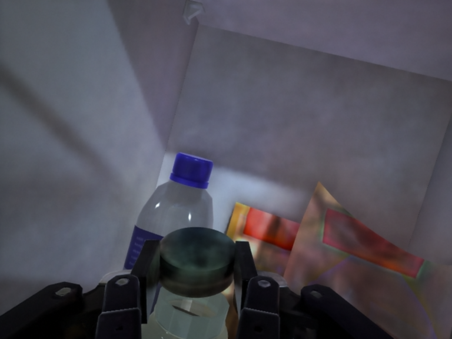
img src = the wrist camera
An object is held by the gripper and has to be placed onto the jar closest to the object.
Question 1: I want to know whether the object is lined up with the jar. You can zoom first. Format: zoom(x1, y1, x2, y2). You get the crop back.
zoom(130, 209, 260, 339)
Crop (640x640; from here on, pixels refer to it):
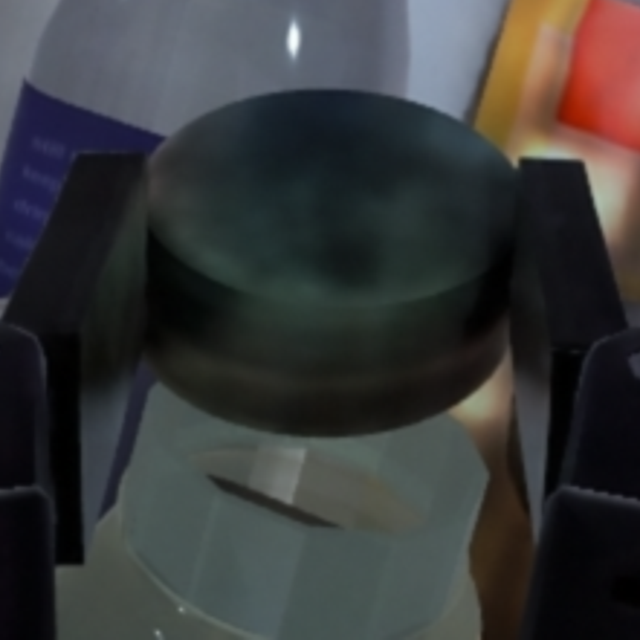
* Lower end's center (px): (324, 301)
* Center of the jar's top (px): (320, 432)
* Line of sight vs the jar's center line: 62°
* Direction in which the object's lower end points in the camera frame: [-0.10, 0.95, 0.28]
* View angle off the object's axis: 54°
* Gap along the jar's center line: 12.2 mm
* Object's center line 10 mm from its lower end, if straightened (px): (346, 219)
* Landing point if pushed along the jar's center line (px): (296, 400)
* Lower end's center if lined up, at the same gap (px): (348, 329)
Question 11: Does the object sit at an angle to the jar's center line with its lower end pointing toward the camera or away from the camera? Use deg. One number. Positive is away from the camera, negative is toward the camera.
13
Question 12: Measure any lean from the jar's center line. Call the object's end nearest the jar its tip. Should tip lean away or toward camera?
toward
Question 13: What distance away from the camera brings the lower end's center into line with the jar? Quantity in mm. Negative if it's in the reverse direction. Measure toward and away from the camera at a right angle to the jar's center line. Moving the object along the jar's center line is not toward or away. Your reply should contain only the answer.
-5.5
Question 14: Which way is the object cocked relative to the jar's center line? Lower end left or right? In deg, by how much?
9° right
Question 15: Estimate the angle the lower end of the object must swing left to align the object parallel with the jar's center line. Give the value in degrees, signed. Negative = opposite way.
9
